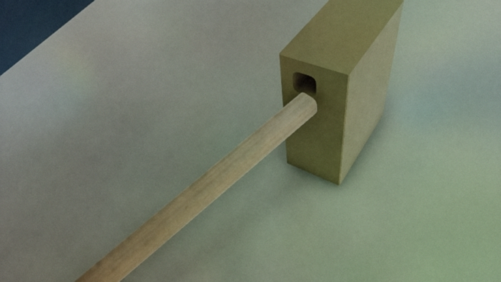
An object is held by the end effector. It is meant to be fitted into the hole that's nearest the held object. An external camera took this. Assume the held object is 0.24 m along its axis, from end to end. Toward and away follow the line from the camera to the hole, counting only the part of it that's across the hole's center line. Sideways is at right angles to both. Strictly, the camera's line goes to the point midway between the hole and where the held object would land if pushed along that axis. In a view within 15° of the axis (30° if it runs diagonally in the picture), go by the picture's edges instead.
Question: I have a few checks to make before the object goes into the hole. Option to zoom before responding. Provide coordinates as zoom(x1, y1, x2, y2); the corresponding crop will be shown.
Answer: zoom(240, 50, 350, 160)
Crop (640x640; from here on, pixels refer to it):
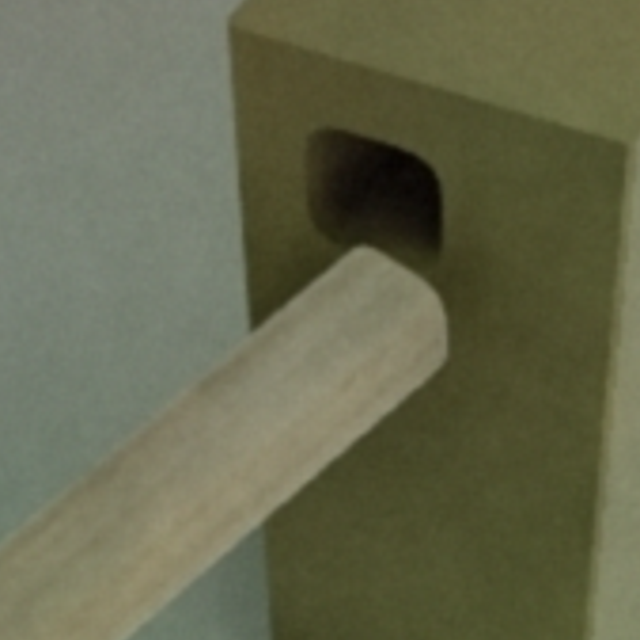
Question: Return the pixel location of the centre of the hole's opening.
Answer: (372, 200)
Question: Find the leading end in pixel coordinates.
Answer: (404, 301)
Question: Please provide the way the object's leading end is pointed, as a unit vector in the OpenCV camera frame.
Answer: [0.74, -0.61, 0.28]
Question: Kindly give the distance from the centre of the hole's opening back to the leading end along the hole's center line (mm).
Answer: 3.6
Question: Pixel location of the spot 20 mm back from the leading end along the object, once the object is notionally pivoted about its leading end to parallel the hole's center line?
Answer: (239, 516)
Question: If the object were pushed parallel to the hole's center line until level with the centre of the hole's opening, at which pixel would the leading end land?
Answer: (432, 266)
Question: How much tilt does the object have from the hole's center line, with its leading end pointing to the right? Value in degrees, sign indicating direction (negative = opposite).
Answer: 11
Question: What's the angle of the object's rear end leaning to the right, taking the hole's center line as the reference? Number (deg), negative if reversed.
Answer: -11
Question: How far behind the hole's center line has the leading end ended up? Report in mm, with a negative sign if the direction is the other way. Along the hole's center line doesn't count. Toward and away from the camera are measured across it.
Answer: 1.4
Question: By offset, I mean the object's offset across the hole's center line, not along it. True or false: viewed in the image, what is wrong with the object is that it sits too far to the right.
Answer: True
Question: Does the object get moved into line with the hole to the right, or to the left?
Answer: left
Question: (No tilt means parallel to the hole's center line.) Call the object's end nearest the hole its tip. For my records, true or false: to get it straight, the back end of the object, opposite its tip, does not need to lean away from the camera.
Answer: True
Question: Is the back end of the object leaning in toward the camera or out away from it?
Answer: away
